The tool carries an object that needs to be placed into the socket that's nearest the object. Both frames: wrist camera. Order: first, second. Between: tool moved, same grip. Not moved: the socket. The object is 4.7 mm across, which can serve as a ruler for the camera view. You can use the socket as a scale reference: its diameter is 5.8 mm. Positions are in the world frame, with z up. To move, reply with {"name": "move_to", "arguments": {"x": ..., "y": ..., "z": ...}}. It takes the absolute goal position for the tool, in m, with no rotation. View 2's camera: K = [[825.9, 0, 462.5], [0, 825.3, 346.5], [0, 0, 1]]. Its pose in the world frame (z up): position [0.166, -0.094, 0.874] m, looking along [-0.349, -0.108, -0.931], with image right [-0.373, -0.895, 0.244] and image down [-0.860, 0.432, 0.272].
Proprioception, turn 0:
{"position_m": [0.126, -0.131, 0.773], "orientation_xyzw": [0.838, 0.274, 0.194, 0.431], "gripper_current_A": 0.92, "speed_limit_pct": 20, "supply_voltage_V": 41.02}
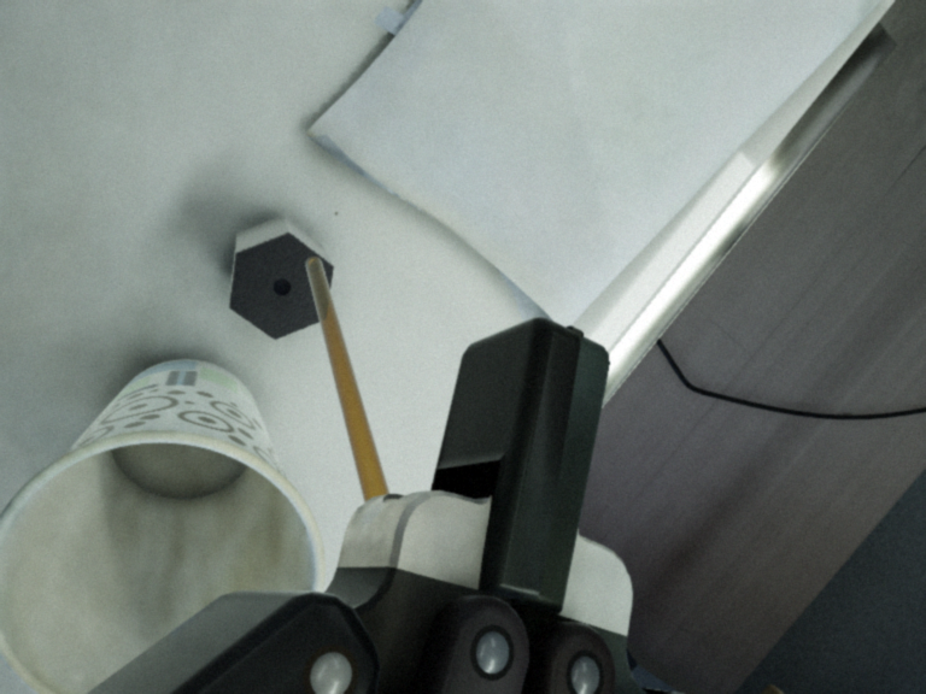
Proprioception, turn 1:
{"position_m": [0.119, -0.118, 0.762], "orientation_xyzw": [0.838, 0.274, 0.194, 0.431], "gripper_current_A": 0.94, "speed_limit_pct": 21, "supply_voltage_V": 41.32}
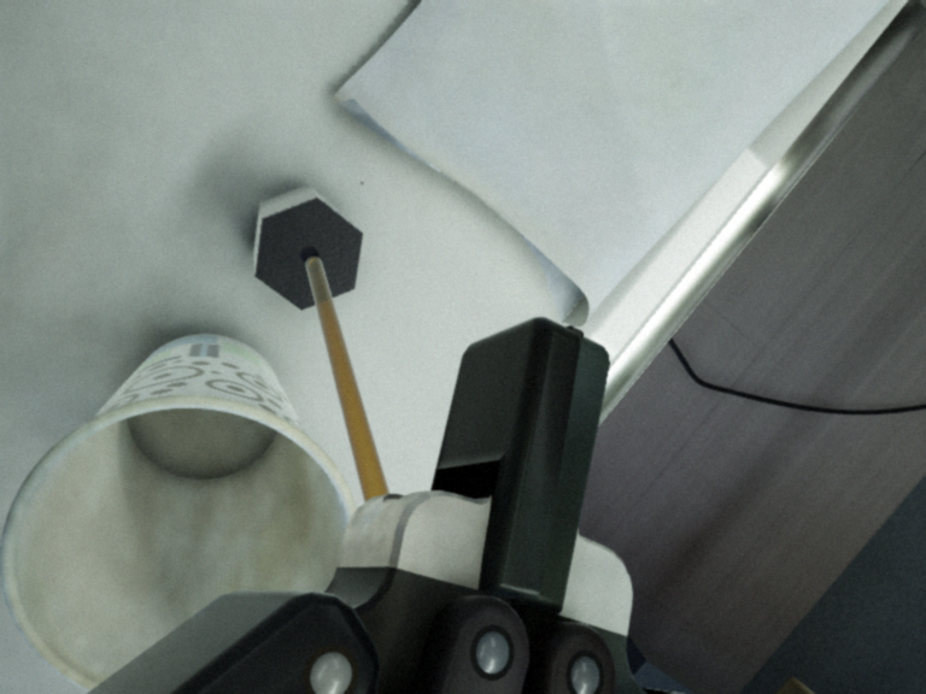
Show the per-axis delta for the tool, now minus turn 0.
[-0.007, 0.013, -0.011]
